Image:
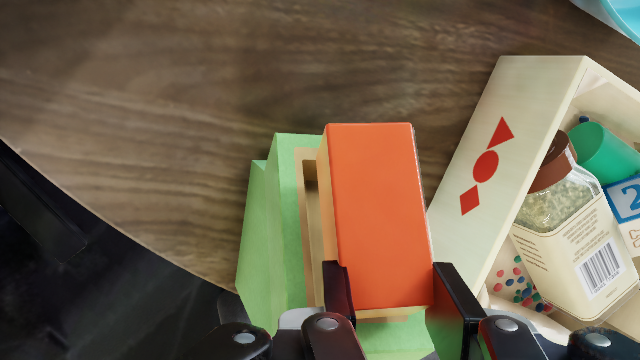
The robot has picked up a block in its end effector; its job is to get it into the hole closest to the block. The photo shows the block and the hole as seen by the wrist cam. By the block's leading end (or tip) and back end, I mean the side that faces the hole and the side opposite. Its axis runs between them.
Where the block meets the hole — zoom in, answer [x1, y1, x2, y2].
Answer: [210, 50, 520, 360]
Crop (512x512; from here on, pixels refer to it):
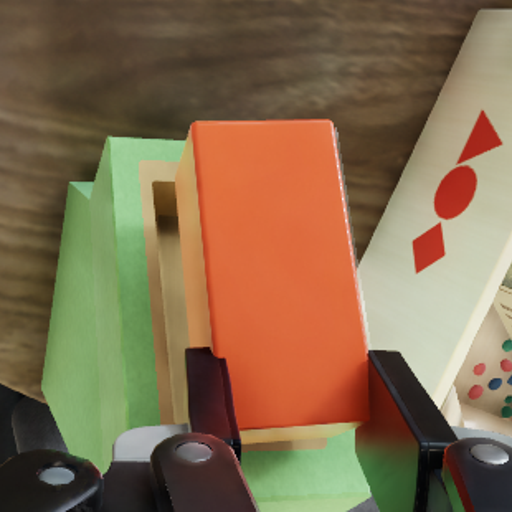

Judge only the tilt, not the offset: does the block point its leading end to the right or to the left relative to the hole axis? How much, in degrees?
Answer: 4° right

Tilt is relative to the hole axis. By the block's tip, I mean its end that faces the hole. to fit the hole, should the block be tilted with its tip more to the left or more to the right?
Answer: left

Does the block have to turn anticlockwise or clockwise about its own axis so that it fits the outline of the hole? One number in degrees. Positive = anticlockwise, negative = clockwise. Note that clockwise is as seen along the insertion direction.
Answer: -2

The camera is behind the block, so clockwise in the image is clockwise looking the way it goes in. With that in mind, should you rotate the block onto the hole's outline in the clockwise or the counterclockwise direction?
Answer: Rotate it in the clockwise direction.

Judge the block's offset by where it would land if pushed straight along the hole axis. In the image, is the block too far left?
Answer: No

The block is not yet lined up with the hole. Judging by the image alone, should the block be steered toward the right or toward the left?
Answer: Toward the left

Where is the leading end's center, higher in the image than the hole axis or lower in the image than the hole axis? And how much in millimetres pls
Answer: 5.9 mm lower

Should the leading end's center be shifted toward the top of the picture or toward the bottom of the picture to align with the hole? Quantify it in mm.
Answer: 5.9 mm up

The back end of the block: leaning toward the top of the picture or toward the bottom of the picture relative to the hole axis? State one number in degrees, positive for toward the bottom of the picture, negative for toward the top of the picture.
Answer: 11

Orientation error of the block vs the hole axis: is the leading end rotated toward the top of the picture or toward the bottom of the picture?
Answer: Up

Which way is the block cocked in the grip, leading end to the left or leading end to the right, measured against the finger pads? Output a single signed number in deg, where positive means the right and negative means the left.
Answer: -6

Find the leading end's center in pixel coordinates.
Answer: (251, 301)

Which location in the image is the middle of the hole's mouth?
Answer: (227, 295)

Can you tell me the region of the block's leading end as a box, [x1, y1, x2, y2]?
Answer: [173, 172, 335, 447]

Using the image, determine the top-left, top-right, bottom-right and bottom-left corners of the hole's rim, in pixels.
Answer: (151, 180), (271, 185), (311, 422), (174, 426)

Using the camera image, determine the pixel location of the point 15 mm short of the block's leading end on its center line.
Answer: (267, 283)

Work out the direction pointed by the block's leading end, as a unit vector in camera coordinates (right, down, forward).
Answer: [-0.15, 0.33, 0.93]

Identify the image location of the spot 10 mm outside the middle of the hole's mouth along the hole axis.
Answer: (239, 275)

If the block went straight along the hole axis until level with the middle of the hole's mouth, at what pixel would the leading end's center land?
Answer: (238, 319)

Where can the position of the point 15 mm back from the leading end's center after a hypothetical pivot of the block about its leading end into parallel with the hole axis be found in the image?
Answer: (273, 270)

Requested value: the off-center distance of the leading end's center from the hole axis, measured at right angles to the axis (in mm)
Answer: 6.4
